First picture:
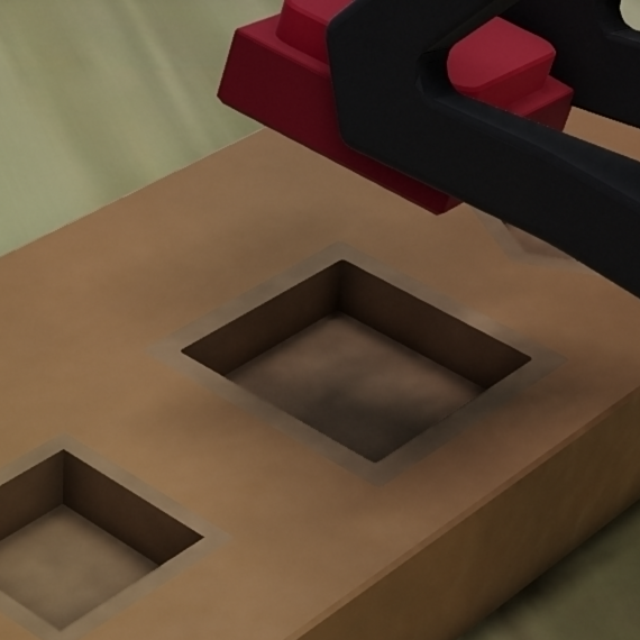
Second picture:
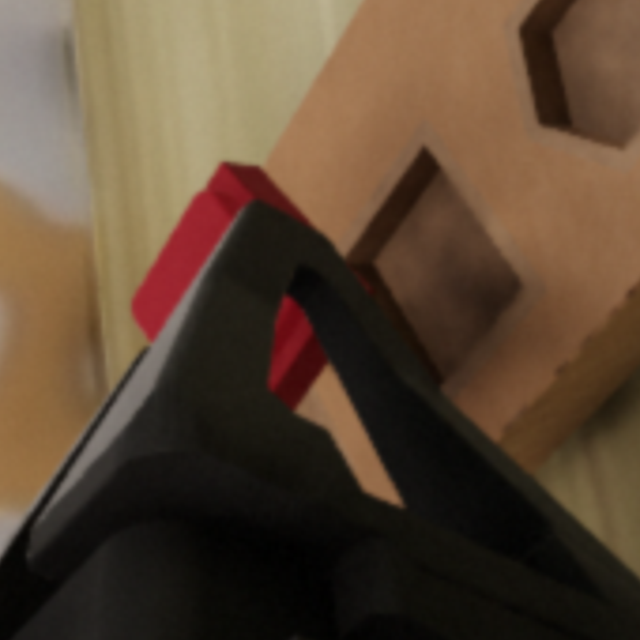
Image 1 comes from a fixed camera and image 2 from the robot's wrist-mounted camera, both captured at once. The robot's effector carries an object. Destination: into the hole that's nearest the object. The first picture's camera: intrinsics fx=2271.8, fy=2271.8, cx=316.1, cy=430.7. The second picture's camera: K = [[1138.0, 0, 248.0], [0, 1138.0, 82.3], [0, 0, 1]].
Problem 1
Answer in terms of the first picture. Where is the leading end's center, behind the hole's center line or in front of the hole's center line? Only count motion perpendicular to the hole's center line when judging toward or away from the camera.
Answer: In front

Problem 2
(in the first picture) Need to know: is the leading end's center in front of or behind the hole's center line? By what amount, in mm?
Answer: 2.9 mm in front

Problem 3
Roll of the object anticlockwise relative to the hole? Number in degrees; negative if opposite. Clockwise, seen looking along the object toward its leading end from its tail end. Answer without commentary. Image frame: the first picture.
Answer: +9

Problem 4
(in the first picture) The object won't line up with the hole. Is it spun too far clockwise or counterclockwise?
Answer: It's spun 9° too far counterclockwise.

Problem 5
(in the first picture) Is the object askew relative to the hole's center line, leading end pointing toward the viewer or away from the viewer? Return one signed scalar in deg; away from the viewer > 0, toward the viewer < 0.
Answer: -6

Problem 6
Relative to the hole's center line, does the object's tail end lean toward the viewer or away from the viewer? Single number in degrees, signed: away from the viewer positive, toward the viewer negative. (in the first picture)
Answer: +6

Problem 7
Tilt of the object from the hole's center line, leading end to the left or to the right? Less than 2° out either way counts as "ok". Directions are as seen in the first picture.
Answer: Left

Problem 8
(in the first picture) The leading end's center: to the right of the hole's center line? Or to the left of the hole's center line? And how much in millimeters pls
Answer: 0.8 mm right
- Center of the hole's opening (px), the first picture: (357, 354)
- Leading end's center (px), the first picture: (388, 129)
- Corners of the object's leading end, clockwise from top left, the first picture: (212, 101), (343, 50), (554, 156), (439, 220)
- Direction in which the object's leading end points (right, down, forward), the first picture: [-0.28, 0.82, 0.50]
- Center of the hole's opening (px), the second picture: (424, 274)
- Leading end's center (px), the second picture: (267, 301)
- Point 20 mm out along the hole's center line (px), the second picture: (338, 278)
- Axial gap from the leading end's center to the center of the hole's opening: 35.3 mm
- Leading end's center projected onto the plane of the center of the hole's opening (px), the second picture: (425, 291)
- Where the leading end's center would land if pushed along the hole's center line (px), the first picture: (362, 368)
